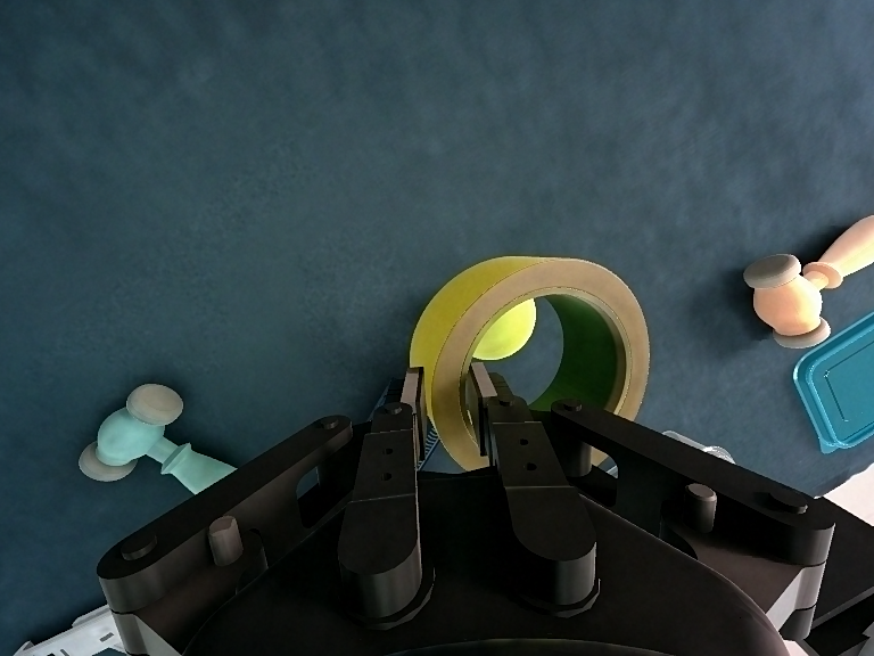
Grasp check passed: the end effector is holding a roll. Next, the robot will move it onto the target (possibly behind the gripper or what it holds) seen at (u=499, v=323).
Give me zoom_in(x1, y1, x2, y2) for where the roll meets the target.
zoom_in(390, 120, 730, 460)
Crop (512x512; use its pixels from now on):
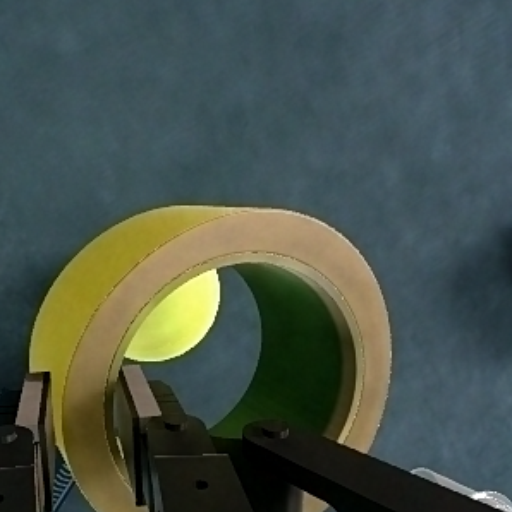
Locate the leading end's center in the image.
(169, 348)
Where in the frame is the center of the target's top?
(165, 307)
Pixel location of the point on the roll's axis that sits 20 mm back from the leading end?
(194, 364)
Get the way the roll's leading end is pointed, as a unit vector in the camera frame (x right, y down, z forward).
[-0.24, -0.20, 0.95]
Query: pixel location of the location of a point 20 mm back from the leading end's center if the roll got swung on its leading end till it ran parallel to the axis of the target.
(184, 365)
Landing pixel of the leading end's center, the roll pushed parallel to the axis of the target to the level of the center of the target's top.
(151, 327)
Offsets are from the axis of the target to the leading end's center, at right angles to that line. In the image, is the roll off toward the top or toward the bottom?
Bottom
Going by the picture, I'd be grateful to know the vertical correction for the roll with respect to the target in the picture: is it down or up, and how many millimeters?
Up, 8.9 mm
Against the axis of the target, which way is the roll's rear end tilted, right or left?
Right
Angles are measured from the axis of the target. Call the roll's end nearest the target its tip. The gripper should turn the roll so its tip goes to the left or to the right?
So the tip goes to the right.
